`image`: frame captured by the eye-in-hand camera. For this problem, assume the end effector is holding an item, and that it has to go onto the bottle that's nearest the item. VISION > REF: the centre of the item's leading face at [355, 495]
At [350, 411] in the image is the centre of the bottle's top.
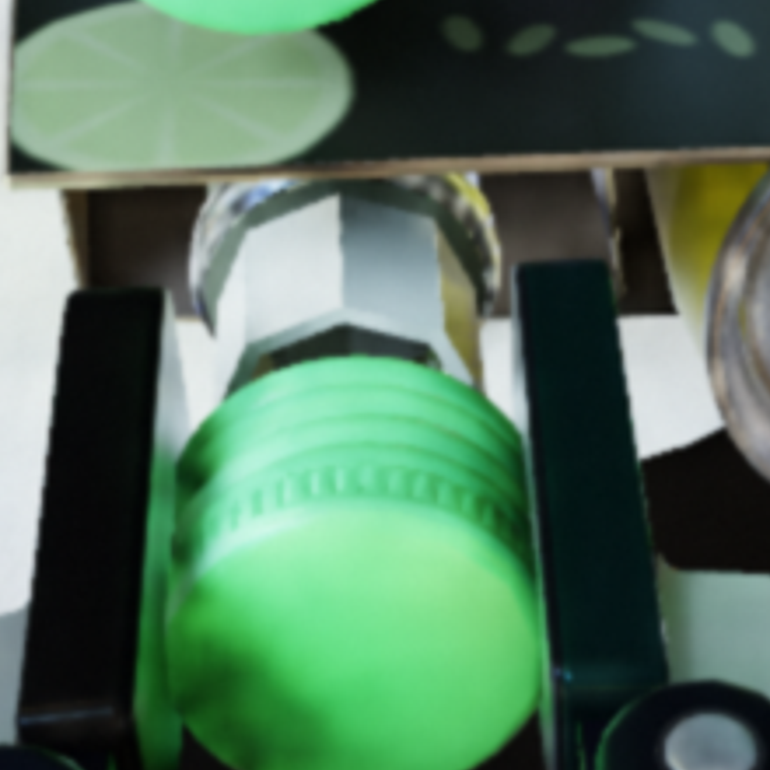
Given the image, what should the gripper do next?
Tilt the item's rear end 5.4 degrees further from the camera, pivoting on its leading end. Move the item 0.0041 m further from the camera. Then slide it straight on.
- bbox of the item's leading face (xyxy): [171, 343, 537, 635]
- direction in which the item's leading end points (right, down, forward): [-0.06, -0.48, 0.88]
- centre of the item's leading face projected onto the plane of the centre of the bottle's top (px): [350, 370]
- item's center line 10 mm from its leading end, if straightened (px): [359, 601]
